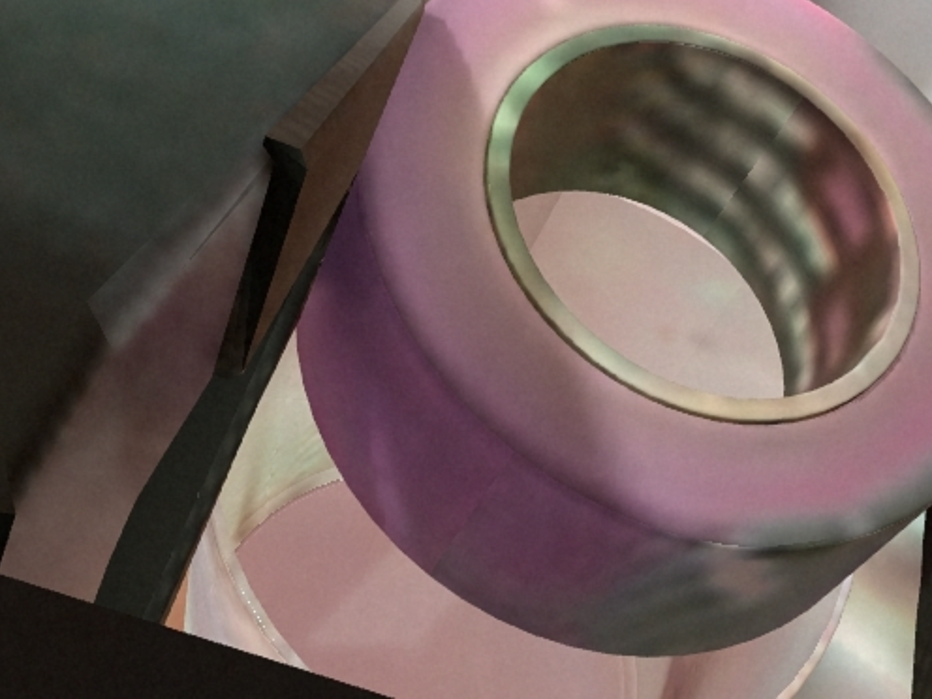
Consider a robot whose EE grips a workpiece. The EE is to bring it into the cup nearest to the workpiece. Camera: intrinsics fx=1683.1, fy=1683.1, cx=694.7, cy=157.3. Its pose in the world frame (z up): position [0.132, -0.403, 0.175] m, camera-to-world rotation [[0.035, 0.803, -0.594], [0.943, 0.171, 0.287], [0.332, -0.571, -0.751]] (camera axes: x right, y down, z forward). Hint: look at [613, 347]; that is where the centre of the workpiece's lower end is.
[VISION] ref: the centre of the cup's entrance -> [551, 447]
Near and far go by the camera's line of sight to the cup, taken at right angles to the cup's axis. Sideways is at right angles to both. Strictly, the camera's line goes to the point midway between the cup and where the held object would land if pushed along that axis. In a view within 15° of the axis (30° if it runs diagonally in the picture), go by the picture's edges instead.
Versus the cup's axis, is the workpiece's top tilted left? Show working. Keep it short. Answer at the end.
Lower end at [613, 347]
10 mm back along its center line: [668, 270]
If it were straight, that would be at [660, 269]
The difference has a component of 7.2 px right
At about 15.96 px/mm, that's 7.2 / 15.96 = 0.5 mm
Its top leans asin(0.5 / 10) = 3° that way, so its lower end points left
Answer: No
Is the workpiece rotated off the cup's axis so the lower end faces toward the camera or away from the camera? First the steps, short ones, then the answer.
If it were straight, the workpiece would be seen about 34° from end-on
It's seen about 36° from end-on
Its top leans 36 - 34 = 2° away from the camera, so its lower end points toward the camera
Answer: Toward
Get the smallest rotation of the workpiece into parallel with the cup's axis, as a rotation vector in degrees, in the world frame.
[3, 0, 0]
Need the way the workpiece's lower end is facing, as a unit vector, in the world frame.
[0.01, -0.05, -1.00]
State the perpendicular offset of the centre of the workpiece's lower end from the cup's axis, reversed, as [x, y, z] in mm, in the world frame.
[-5.9, 3.0, 0.0]
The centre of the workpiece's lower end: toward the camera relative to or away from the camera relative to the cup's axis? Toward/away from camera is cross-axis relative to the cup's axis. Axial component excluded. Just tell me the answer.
Toward
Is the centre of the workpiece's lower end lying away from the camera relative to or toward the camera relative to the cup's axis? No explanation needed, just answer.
Toward
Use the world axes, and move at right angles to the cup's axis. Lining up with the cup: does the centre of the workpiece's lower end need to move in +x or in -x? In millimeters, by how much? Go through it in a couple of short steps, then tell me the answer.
Move right ≈ 0.0 mm, along [0.46, 0.89, 0.00]
Move away from the camera ≈ 6.6 mm, along [-0.89, 0.46, 0.00]
x: 0.0 × 0.46 + 6.6 × -0.89 = -5.9 mm
Answer: 5.9 mm -x
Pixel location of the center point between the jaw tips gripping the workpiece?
[708, 175]
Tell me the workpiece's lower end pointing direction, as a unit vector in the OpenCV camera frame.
[-0.38, 0.57, 0.73]
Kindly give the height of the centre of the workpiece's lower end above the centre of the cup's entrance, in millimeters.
26.5
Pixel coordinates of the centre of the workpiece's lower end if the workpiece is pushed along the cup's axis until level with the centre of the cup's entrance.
[514, 510]
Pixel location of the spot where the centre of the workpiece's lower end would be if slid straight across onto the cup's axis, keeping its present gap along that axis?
[653, 279]
